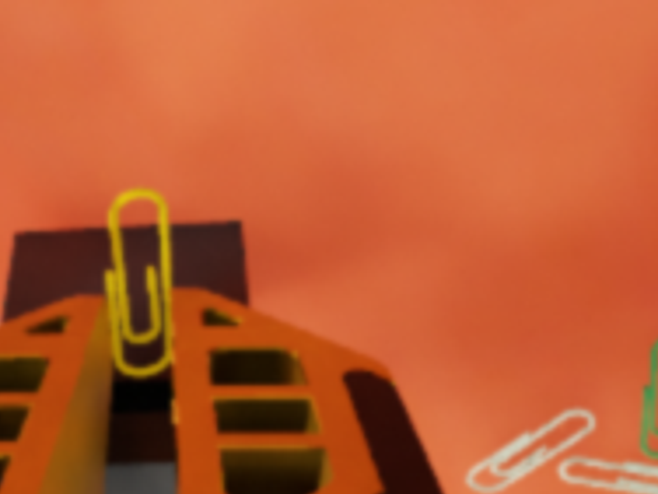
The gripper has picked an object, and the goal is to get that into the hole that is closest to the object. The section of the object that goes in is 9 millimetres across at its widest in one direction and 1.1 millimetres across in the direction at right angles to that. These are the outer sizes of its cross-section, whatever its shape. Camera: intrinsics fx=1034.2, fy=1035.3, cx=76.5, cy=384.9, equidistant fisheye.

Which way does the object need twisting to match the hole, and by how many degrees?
Clockwise, 12°
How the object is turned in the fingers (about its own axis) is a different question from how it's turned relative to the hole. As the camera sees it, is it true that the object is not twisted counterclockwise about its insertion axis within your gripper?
No
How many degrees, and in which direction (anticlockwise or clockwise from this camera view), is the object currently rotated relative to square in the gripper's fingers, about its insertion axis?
13°, anticlockwise
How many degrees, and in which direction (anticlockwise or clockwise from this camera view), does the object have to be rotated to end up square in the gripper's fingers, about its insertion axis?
13°, clockwise
